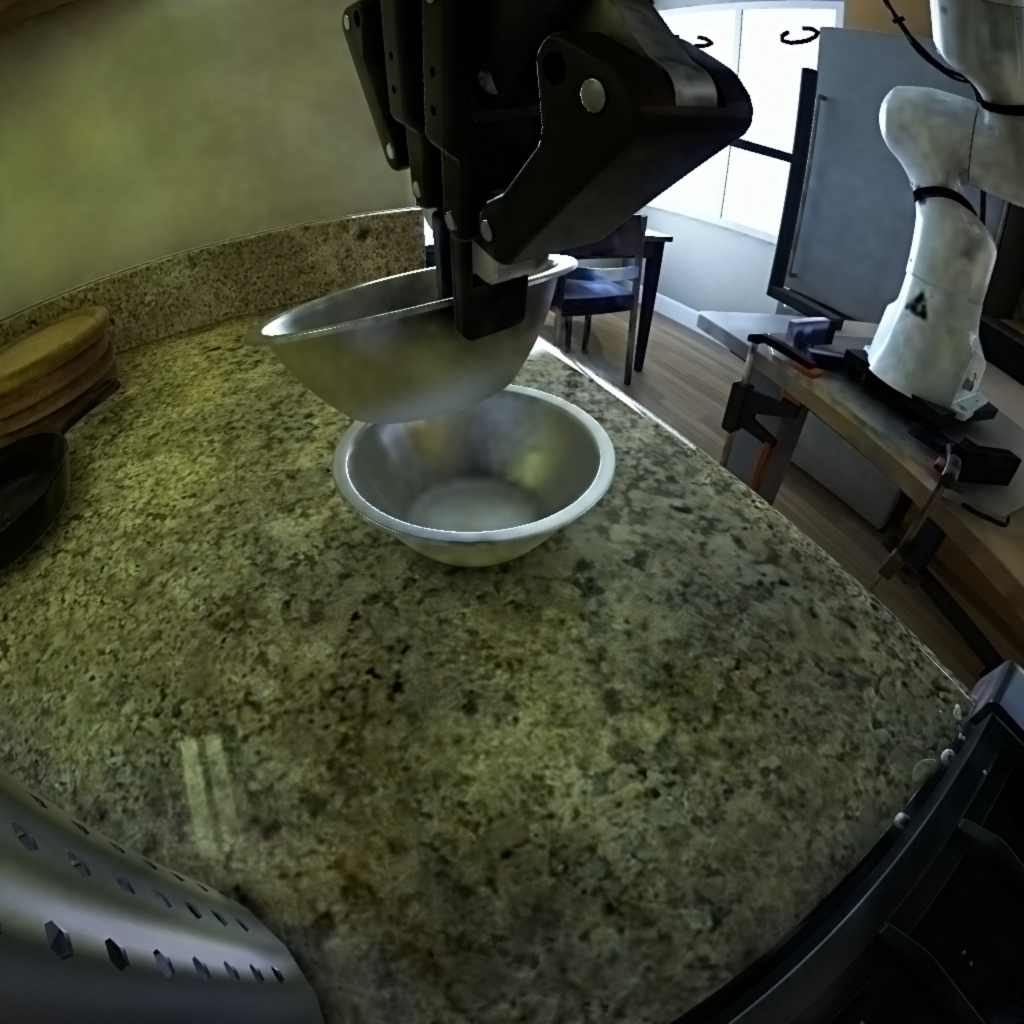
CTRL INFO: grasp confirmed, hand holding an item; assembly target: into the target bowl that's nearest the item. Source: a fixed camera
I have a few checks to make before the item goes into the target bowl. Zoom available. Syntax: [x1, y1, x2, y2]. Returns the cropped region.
[150, 210, 720, 780]
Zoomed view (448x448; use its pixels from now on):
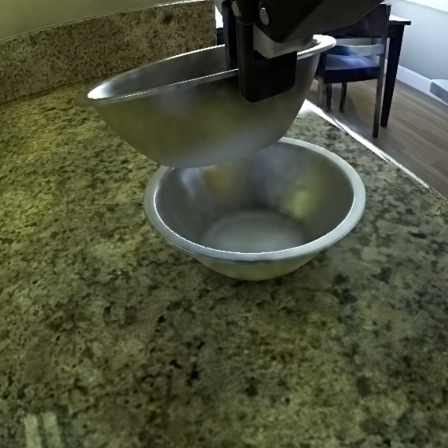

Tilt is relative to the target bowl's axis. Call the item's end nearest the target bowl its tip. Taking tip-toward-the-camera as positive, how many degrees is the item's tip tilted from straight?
9 degrees

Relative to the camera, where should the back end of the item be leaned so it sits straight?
Toward the camera

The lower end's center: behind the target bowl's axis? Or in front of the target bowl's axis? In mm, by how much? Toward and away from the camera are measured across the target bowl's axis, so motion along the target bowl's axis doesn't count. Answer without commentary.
in front, 7.1 mm

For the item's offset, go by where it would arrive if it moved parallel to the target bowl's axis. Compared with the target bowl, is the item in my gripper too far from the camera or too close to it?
It's too close to the camera.

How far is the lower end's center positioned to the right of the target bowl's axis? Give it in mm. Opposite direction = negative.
-18.6

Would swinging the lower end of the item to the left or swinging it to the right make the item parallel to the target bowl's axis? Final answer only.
left

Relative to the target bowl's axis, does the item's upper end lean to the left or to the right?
left

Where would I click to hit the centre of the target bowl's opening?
[253, 184]

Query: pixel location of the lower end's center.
[220, 142]

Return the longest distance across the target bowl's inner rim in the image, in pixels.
201 px

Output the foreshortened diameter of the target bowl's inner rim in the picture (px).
113 px

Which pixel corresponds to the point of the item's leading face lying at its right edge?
[285, 129]

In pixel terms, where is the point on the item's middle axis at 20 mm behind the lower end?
[213, 108]

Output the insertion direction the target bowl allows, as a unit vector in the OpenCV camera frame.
[-0.02, 0.76, 0.65]

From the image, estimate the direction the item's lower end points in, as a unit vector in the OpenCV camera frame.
[0.15, 0.83, 0.54]

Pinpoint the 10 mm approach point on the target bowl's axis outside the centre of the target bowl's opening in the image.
[253, 170]

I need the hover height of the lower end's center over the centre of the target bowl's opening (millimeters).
34.3 mm

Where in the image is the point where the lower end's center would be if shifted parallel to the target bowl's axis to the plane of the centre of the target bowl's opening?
[224, 192]

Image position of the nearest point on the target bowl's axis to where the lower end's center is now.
[252, 135]
